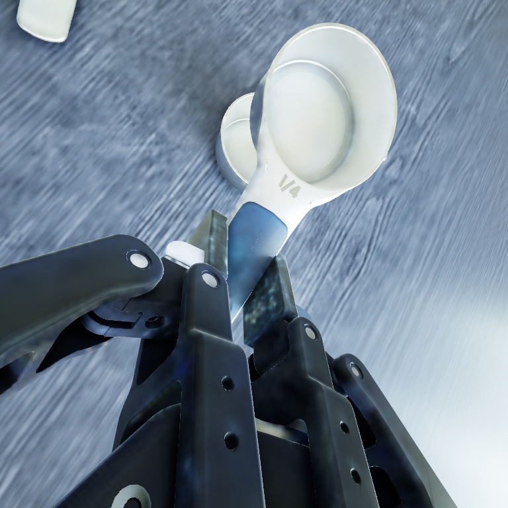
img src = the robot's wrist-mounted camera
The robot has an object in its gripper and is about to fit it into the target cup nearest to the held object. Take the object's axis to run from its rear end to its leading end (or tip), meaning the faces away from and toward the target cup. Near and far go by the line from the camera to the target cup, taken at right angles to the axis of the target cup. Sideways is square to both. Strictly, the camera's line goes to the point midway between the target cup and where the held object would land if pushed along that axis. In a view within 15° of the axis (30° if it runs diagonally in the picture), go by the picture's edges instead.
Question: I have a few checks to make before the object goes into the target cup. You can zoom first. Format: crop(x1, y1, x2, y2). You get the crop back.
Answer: crop(160, 0, 460, 300)
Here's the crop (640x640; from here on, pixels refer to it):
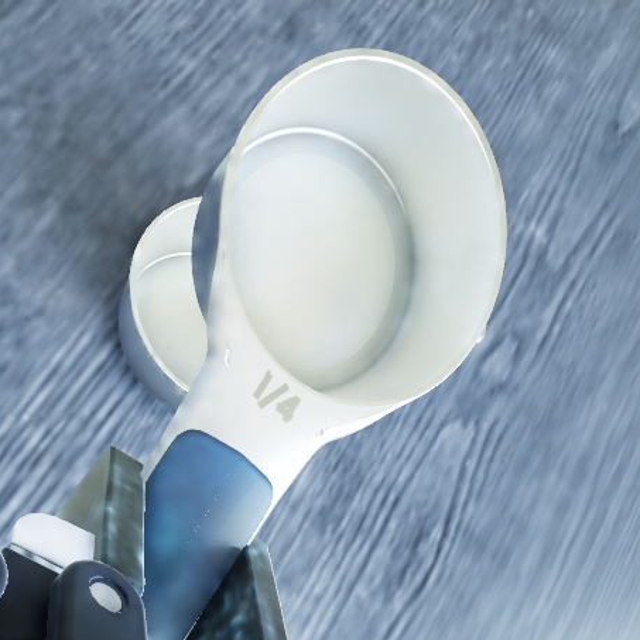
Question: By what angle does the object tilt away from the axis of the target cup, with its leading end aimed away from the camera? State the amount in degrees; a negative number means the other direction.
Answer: +11
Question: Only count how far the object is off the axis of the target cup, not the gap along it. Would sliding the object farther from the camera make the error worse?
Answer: No
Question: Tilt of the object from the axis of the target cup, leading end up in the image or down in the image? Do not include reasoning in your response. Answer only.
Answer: up
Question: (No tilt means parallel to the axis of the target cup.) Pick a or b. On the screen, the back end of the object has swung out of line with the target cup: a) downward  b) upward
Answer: a
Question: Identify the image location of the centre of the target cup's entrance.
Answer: (233, 302)
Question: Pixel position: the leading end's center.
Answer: (307, 266)
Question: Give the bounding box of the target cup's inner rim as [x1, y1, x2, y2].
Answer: [135, 201, 320, 403]
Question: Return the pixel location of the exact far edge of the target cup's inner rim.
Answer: (297, 247)
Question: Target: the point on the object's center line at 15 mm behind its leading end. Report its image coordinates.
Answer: (345, 252)
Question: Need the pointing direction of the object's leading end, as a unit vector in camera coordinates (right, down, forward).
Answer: [-0.34, -0.21, 0.92]
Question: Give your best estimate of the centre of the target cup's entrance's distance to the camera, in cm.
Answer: 20.9 cm
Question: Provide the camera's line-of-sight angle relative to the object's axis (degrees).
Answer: 30°
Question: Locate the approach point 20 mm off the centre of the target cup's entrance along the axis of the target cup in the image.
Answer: (264, 274)
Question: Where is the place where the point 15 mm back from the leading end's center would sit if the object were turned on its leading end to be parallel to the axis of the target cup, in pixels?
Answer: (349, 233)
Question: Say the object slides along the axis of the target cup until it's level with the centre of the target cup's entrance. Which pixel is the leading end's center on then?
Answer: (205, 351)
